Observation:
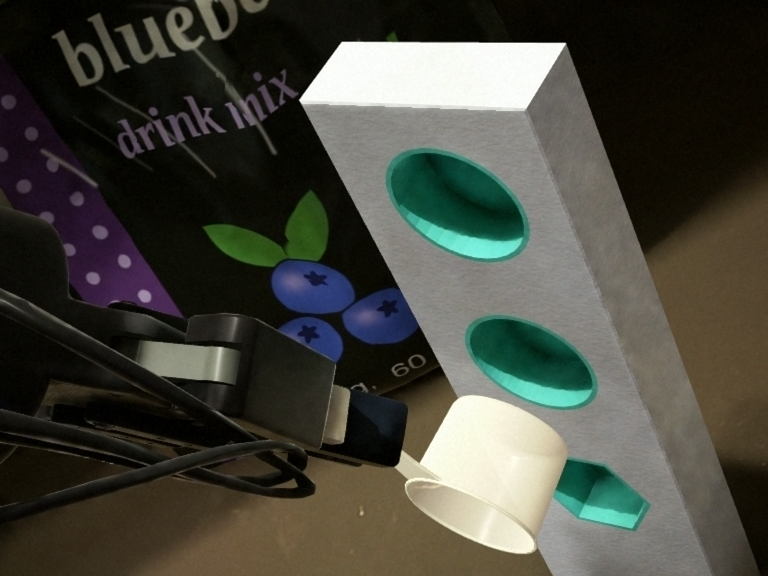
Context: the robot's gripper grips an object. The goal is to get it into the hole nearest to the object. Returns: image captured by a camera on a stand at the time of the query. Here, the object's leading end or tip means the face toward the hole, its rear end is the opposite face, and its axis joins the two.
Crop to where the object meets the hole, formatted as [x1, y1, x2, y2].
[320, 206, 690, 576]
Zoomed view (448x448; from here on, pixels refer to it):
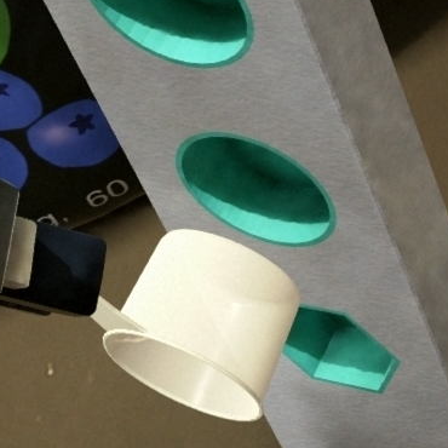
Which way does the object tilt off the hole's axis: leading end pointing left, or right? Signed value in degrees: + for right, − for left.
-3
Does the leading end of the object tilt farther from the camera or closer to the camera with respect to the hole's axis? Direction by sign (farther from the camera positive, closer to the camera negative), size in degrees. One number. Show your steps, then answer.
Leading end at (232, 267)
30 mm back along its center line: (190, 356)
If it were straight, that would be at (188, 349)
The difference has a component of 6.6 px farther from the camera
At about 1.52 px/mm, that's 6.6 / 1.52 = 4.3 mm
Its rear end leans asin(4.3 / 30) = 8° that way, so its leading end points closer to the camera
So: -8
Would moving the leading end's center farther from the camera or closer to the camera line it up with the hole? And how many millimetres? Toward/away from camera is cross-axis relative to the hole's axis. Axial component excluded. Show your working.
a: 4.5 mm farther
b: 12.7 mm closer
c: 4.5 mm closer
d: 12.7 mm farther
Leading end at (232, 267), hole at (254, 190)
Gap along the axis ≈ 18.9 mm
Pushed straight in, it lands at (258, 217)
Its miss has a component of 22.0 px farther from the camera
Scale that way ≈ 1.73 px/mm
Offset = 22.0 / 1.73 = 12.7 mm
So: b
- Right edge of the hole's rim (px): (326, 229)
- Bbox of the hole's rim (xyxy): [181, 137, 329, 242]
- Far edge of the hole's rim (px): (236, 226)
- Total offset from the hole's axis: 13.5 mm
